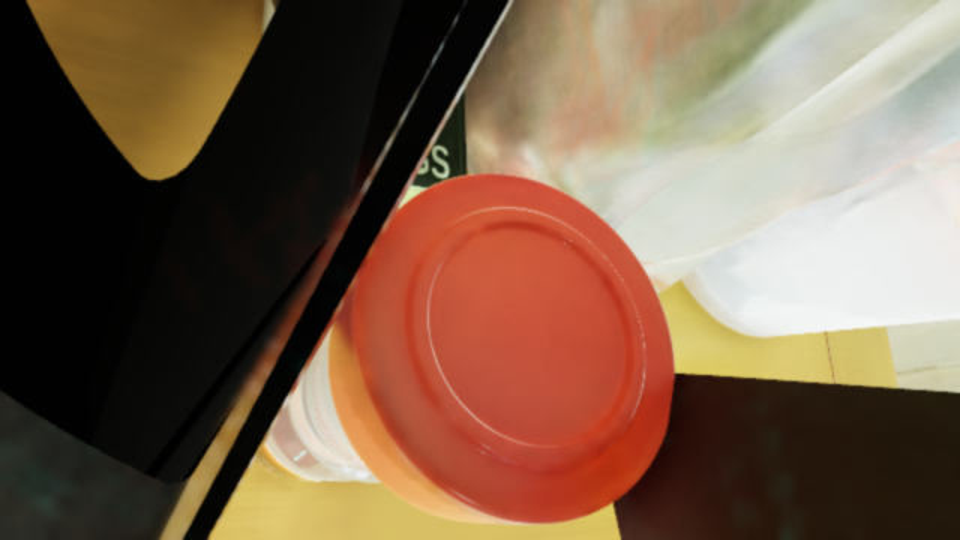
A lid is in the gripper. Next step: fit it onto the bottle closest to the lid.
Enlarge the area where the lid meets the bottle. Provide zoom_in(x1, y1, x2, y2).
zoom_in(130, 30, 640, 540)
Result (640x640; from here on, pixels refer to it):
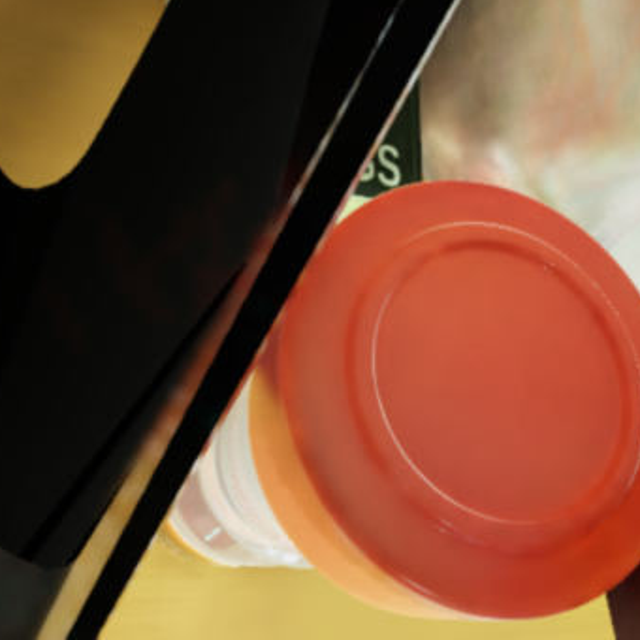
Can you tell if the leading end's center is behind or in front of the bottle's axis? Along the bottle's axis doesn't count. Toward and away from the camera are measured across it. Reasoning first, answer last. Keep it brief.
Leading end at (432, 419), bottle at (353, 437)
Gap along the axis ≈ 50.0 mm
Pushed straight on, it lands at (309, 453)
Its miss has a component of 46.3 px toward the viewer
Scale that way ≈ 4.84 px/mm
Offset = 46.3 / 4.84 = 9.6 mm
Answer: In front
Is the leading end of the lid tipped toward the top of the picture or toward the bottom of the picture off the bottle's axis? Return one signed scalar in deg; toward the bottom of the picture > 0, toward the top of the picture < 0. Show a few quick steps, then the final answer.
Leading end at (432, 419)
20 mm back along its center line: (503, 377)
If it were straight, that would be at (513, 396)
The difference has a component of 21.0 px toward the top of the picture
At about 8.66 px/mm, that's 21.0 / 8.66 = 2.4 mm
Its back end leans asin(2.4 / 20) = 7° that way, so its leading end points toward the bottom of the picture
Answer: 7
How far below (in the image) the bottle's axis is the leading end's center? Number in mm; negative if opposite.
0.8
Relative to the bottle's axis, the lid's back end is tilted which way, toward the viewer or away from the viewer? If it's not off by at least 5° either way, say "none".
none
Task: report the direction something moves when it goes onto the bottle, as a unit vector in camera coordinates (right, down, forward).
[-0.48, 0.26, 0.84]
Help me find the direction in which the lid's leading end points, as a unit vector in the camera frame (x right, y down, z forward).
[-0.42, 0.37, 0.83]
